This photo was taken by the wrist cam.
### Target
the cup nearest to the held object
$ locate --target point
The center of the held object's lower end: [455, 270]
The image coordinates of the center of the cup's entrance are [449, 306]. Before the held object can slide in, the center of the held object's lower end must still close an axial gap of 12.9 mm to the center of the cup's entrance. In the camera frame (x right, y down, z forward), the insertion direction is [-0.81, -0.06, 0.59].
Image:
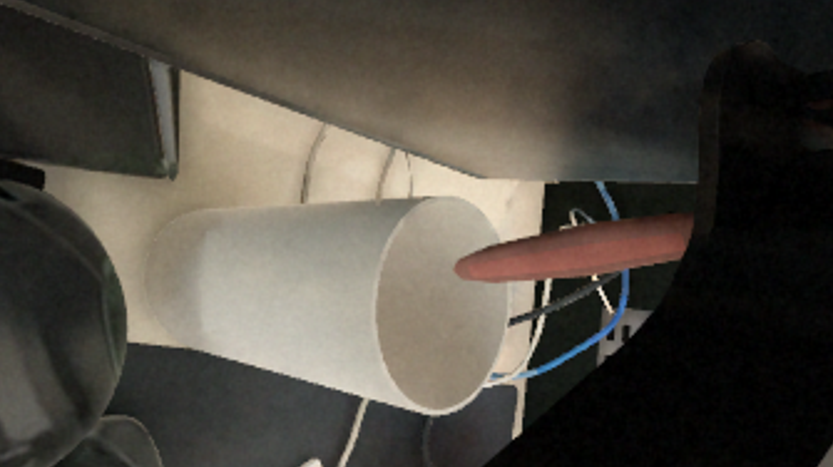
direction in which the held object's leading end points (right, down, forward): [-0.81, 0.10, 0.58]
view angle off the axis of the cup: 51.4°
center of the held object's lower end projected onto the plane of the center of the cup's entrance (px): [423, 268]
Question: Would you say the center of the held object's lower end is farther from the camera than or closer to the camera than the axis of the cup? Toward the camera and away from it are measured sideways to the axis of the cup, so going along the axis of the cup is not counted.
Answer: closer
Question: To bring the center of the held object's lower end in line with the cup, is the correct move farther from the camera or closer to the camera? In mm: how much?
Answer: farther, 15 mm
